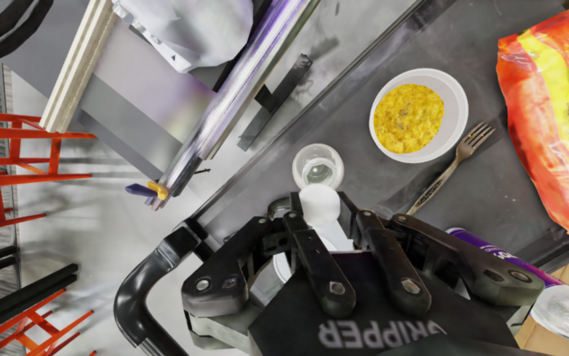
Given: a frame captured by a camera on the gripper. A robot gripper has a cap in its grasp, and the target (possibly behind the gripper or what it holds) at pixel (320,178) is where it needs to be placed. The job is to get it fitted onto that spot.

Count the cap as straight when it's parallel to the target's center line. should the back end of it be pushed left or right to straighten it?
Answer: left
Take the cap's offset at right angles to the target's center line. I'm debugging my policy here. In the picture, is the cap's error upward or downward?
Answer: Downward
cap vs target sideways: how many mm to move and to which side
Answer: 4.0 mm, right
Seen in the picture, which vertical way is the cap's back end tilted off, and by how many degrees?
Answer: Up, 11°
